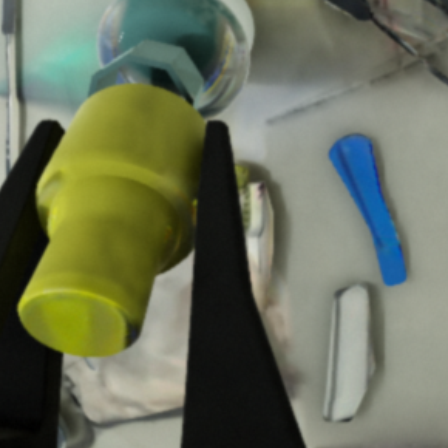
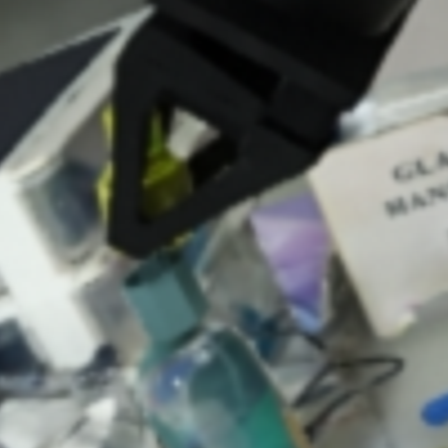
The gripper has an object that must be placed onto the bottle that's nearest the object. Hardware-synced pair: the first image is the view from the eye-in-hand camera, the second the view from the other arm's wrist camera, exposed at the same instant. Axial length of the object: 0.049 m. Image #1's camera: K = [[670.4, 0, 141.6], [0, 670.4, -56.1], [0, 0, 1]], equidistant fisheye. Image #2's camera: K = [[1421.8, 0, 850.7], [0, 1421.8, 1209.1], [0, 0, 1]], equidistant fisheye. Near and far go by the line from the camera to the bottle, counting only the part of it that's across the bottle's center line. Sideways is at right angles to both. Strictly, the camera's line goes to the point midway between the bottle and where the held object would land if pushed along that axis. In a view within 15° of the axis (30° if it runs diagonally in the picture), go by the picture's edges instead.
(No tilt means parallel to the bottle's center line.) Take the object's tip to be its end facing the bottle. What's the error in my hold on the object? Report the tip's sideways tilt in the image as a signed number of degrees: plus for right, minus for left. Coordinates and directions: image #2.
-13°

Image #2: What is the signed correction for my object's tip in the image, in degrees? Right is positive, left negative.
13°

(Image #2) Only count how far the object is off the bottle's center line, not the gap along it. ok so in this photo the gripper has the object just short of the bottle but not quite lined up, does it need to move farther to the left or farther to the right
farther to the left
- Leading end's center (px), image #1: [142, 145]
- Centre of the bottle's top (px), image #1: [137, 109]
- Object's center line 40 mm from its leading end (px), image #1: [92, 286]
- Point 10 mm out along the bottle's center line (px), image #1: [128, 121]
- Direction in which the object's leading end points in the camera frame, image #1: [0.18, -0.26, 0.95]
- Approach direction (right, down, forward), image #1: [0.18, 0.00, 0.98]
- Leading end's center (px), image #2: [154, 236]
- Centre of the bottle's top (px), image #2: [151, 269]
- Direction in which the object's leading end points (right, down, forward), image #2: [-0.14, 0.38, 0.91]
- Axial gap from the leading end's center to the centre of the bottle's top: 1.0 cm
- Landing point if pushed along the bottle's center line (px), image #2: [167, 260]
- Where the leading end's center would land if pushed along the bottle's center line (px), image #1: [151, 131]
